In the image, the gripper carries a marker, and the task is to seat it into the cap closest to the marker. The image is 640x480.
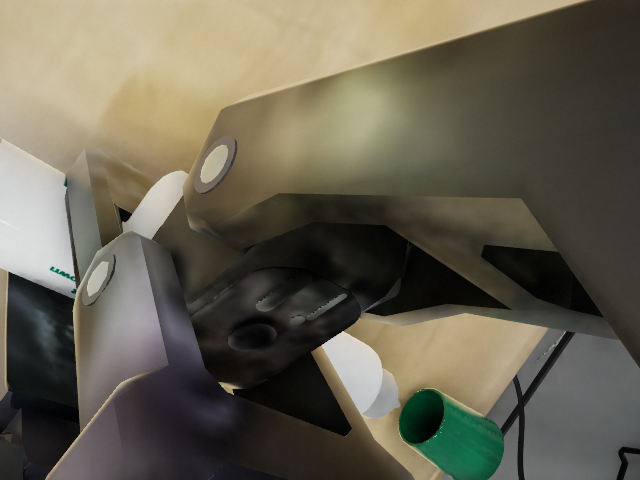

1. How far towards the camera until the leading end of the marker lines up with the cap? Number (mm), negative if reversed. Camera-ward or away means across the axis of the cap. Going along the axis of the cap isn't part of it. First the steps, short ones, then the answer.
Leading end at (398, 405), cap at (421, 416)
Gap along the axis ≈ 7.3 mm
Pushed straight in, it lands at (418, 417)
Its miss has a component of 1.9 px further from the camera
Scale that way ≈ 2.92 px/mm
Offset = 1.9 / 2.92 = 0.7 mm
Answer: 0.7

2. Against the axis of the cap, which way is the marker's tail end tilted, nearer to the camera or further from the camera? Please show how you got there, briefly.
Leading end at (398, 405)
50 mm back along its center line: (235, 322)
If it were straight, that would be at (238, 301)
The difference has a component of 8.4 px nearer to the camera
At about 2.03 px/mm, that's 8.4 / 2.03 = 4.1 mm
Its tail end leans asin(4.1 / 50) = 5° that way, so its leading end points further from the camera
Answer: nearer

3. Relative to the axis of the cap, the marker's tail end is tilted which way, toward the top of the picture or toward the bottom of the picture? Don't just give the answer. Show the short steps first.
Leading end at (398, 405)
50 mm back along its center line: (235, 322)
If it were straight, that would be at (238, 301)
The difference has a component of 19.0 px toward the bottom of the picture
At about 5.09 px/mm, that's 19.0 / 5.09 = 3.7 mm
Its tail end leans asin(3.7 / 50) = 4° that way, so its leading end points toward the top of the picture
Answer: down
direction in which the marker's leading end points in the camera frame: [0.71, 0.47, 0.53]
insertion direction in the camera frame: [0.71, 0.55, 0.44]
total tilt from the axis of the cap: 6°
